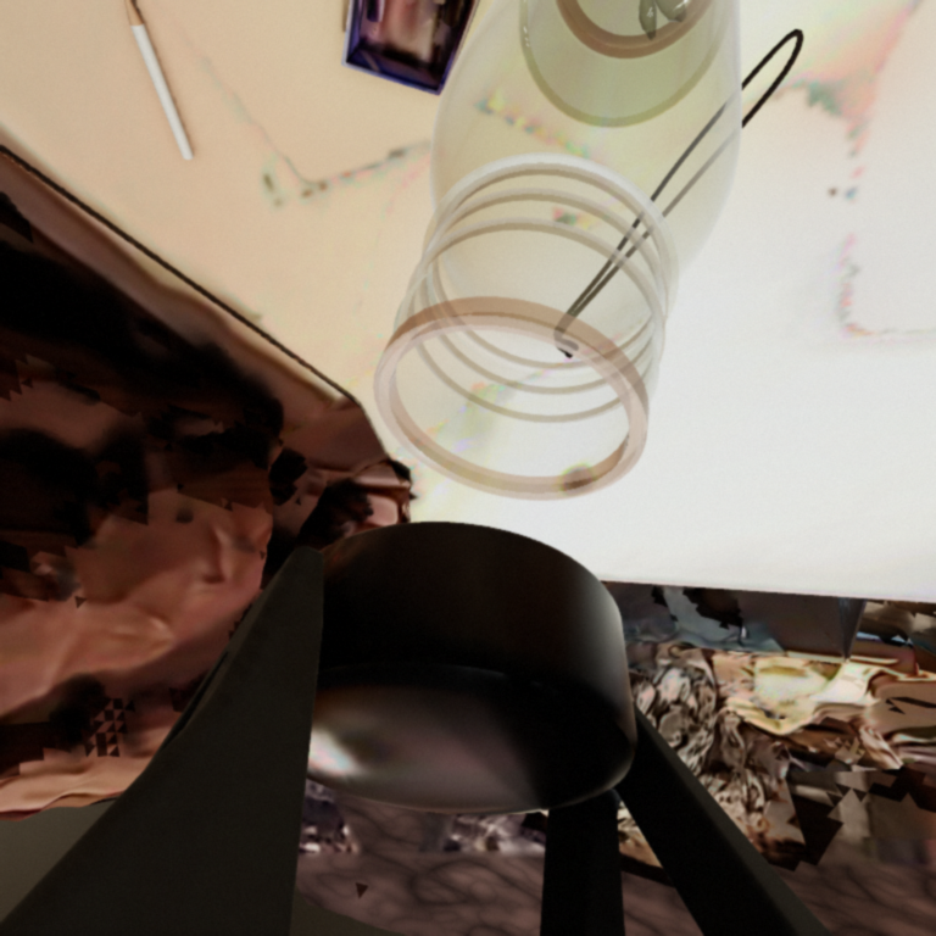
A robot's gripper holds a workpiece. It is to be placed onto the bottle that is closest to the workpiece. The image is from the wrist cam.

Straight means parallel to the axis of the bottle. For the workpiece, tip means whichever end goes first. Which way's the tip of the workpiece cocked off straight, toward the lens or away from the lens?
Away
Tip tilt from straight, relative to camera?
13.9° away from the camera.
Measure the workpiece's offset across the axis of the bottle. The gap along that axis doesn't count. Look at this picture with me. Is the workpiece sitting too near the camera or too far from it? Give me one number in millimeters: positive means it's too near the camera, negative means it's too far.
-17.0 mm
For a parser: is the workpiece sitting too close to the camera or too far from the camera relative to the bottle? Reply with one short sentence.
It is too far from the camera.
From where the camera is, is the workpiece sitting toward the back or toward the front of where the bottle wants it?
back
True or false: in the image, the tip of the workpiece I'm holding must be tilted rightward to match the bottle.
True
